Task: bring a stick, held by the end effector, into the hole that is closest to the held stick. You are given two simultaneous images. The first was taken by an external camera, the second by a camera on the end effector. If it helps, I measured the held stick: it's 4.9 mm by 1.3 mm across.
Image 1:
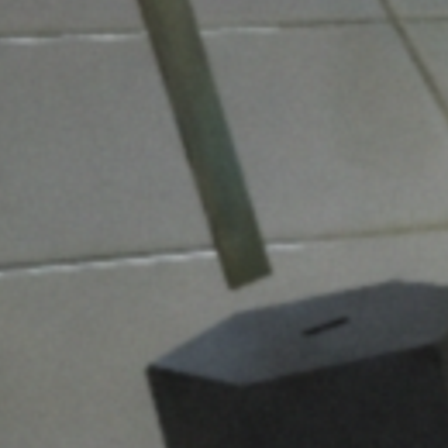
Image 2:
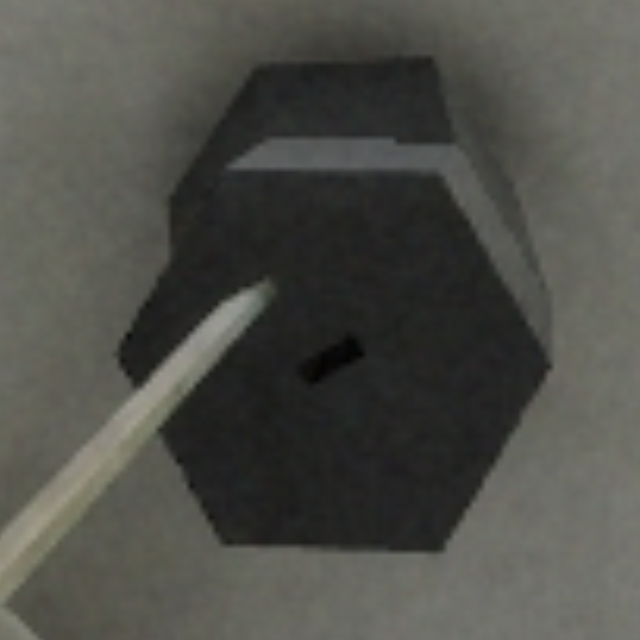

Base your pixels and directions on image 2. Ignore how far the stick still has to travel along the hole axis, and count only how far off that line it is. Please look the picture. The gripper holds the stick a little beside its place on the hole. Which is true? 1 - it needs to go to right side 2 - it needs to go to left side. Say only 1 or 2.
1
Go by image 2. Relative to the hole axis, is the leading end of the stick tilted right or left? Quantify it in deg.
4° right
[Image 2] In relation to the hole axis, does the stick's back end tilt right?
no
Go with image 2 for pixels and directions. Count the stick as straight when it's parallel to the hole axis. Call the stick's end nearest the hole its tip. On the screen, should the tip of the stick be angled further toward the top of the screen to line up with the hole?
No
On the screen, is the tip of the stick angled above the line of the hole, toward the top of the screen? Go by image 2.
Yes
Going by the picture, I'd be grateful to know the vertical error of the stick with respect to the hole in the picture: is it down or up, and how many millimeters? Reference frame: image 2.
Up, 5.5 mm
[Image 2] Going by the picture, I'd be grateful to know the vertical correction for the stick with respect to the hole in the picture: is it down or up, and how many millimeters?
Down, 5.5 mm
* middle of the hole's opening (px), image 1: (326,326)
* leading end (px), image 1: (250,281)
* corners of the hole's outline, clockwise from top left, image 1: (298,334), (343,317), (354,319), (309,335)
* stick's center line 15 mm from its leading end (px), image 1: (206,138)
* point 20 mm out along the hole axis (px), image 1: (282,128)
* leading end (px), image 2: (248,298)
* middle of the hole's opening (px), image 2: (330,360)
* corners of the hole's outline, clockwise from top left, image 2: (295,366), (354,333), (366,355), (307,387)
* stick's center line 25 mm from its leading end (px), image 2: (193,358)
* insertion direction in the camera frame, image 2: [0.18, 0.02, 0.98]
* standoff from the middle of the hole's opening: 5.0 mm
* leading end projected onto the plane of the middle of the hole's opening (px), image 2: (254,292)
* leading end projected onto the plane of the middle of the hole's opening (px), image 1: (262,327)
